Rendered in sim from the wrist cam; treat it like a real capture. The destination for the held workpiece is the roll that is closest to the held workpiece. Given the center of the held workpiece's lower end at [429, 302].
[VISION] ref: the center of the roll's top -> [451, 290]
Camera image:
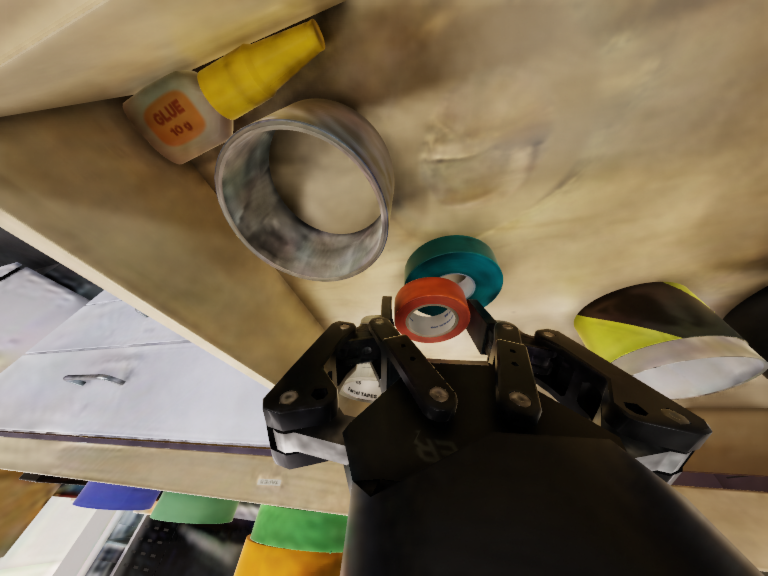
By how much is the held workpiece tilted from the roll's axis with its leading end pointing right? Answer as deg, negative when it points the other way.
-3

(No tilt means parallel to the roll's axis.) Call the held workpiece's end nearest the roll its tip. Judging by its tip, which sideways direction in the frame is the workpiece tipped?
Left

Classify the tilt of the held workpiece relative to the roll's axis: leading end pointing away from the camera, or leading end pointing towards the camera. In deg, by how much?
away, 4°

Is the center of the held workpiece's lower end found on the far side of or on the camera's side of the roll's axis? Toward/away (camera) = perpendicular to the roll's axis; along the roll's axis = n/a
far side
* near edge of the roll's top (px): [449, 252]
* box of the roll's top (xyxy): [404, 252, 503, 318]
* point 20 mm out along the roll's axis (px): [455, 311]
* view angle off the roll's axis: 48°
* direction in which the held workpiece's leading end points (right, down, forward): [0.05, -0.67, 0.74]
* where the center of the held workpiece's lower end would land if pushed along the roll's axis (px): [428, 294]
